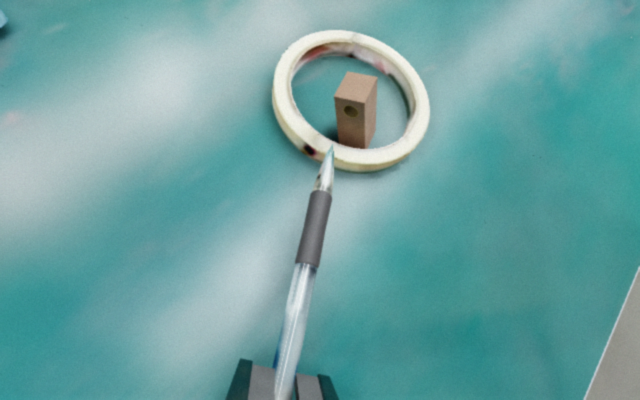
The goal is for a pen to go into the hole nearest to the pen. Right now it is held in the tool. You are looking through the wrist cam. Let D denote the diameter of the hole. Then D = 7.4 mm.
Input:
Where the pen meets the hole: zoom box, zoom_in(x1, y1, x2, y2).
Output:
zoom_in(270, 80, 430, 240)
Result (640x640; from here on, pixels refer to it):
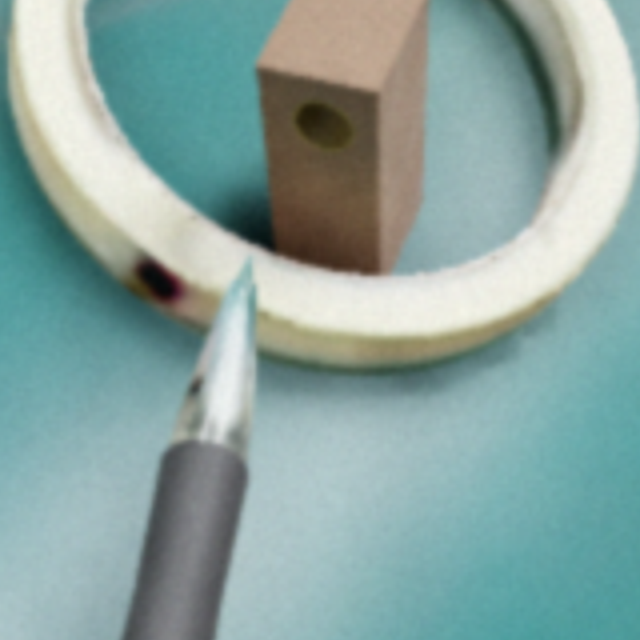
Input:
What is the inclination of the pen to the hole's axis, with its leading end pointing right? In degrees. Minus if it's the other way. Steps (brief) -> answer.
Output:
Leading end at x=249, y=257
30 mm back along its center line: x=199, y=492
If it were straight, that would be at x=139, y=471
The difference has a component of 63.5 px right
At about 9.61 px/mm, that's 63.5 / 9.61 = 6.6 mm
Its rear end leans asin(6.6 / 30) = 13° that way, so its leading end points left
Answer: -13
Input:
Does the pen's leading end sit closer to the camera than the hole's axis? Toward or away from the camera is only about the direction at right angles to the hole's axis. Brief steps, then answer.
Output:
Leading end at x=249, y=257, hole at x=323, y=126
Gap along the axis ≈ 23.8 mm
Pushed straight in, it lands at x=324, y=111
Its miss has a component of 14.1 px closer to the camera
Scale that way ≈ 5.57 px/mm
Offset = 14.1 / 5.57 = 2.5 mm
Answer: Yes
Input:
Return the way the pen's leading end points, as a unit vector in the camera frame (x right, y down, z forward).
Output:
[0.19, -0.89, 0.42]
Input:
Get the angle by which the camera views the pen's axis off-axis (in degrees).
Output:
55 degrees
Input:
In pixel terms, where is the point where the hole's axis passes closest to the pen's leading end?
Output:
x=249, y=271
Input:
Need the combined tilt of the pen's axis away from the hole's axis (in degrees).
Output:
13 degrees
